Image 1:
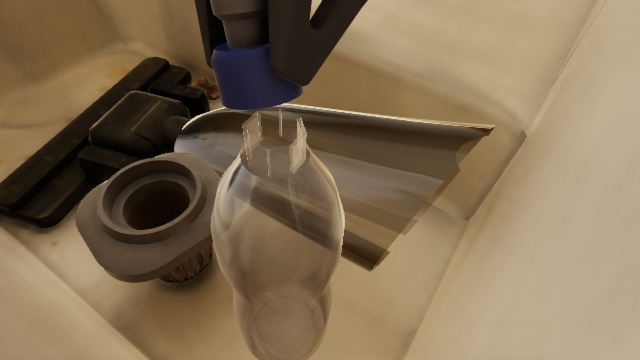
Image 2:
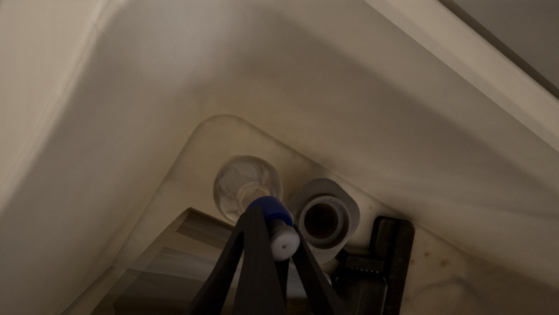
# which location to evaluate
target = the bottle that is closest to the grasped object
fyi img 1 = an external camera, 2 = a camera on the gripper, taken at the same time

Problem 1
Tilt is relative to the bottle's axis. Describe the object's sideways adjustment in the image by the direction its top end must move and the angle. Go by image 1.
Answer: Right, 7°
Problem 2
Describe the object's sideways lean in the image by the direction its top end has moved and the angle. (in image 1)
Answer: Left, 7°
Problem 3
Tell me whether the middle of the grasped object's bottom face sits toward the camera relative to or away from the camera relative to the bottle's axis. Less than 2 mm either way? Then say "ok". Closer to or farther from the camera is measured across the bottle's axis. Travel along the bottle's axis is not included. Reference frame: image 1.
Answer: away
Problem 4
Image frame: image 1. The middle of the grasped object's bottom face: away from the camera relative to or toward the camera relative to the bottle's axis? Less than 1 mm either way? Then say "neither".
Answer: away
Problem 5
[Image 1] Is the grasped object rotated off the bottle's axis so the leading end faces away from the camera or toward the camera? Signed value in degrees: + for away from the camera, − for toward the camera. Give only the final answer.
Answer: -20
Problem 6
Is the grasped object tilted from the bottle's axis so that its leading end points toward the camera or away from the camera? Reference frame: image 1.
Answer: toward
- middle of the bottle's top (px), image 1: (274, 128)
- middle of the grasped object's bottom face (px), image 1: (262, 95)
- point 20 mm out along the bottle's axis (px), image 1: (271, 75)
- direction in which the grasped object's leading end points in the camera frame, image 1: [0.11, 0.85, 0.51]
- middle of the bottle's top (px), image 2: (256, 202)
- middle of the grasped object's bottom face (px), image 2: (264, 215)
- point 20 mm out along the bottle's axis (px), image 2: (260, 209)
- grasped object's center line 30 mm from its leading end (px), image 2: (284, 246)
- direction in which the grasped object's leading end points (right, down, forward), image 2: [-0.37, -0.31, 0.87]
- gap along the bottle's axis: 7.9 mm
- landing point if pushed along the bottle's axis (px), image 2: (262, 212)
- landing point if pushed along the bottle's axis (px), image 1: (264, 114)
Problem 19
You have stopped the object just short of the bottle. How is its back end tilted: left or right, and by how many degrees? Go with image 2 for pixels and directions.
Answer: Right, 11°
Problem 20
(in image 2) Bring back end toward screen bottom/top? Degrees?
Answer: Toward screen top, 18°
